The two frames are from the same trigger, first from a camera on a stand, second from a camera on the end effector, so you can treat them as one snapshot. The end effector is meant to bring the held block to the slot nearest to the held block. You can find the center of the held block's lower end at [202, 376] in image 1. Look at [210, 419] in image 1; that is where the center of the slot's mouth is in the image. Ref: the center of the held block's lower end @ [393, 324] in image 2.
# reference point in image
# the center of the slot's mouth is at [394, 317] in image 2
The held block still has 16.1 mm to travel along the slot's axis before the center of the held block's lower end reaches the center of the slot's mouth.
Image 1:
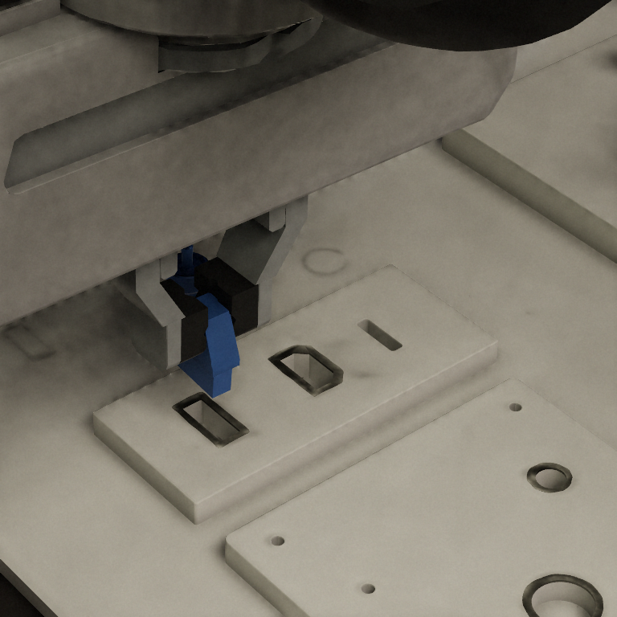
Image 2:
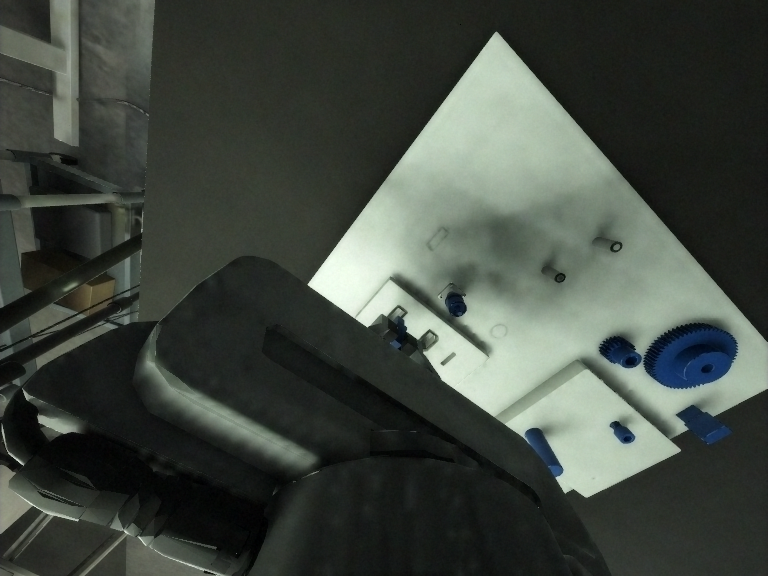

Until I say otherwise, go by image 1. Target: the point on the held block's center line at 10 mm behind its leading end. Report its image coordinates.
[204, 350]

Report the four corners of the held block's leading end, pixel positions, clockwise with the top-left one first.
[175, 363], [193, 354], [230, 389], [212, 398]

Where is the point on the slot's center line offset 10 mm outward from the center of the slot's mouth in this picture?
[210, 393]

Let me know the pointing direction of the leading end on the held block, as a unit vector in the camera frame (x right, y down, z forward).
[-0.07, 0.77, 0.64]

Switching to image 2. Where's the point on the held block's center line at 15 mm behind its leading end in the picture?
[393, 336]

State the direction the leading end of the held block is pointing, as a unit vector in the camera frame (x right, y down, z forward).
[0.07, -0.43, 0.90]

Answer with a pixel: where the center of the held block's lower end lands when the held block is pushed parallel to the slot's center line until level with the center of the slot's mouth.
[394, 315]

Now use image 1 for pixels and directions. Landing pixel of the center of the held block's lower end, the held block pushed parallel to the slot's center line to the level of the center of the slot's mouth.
[203, 418]

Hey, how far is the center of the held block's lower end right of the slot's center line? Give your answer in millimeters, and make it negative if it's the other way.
-2.1

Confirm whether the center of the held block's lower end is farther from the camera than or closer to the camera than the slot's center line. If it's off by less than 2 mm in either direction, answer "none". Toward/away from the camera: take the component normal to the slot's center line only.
none

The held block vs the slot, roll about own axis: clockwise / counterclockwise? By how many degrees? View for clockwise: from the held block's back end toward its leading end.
1 deg clockwise

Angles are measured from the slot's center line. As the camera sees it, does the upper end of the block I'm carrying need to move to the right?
No

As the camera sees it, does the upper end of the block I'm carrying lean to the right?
Yes

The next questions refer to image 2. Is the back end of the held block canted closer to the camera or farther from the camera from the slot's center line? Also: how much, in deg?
4 deg farther

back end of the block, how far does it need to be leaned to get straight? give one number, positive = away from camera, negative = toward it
-4°
